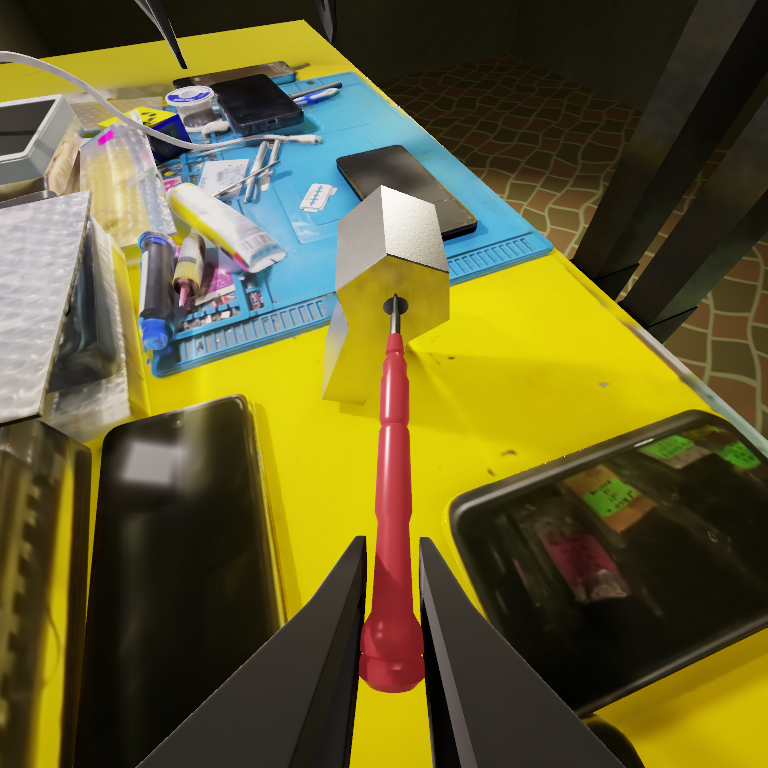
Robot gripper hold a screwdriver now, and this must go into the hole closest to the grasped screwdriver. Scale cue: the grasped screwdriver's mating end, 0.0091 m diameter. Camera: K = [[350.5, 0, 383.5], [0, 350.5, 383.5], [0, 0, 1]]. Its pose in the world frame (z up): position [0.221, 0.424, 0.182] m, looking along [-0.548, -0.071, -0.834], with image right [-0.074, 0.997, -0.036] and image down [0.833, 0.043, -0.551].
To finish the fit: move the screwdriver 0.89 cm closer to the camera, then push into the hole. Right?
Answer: Not yet. That move goes the wrong way. Swing the screwdriver's back end 4.8° right and 9.0° closer to the camera, pivoting on its leading end. Move the screwdriver 0.89 cm farther from the camera. Then slide it straight in.
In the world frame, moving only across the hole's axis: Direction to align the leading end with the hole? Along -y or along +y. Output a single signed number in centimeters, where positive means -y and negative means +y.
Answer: -0.01
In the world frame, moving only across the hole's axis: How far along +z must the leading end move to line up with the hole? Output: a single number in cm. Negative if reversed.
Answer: -0.90
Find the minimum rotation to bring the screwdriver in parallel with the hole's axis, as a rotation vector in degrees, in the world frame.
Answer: [1, -9, 4]
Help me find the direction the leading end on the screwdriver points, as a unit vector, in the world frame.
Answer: [-0.99, -0.05, 0.16]
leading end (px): [395, 292]
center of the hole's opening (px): [395, 306]
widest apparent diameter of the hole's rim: 26 px
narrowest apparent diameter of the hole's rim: 19 px
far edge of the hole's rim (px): [396, 315]
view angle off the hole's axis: 44.2°
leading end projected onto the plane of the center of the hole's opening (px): [395, 289]
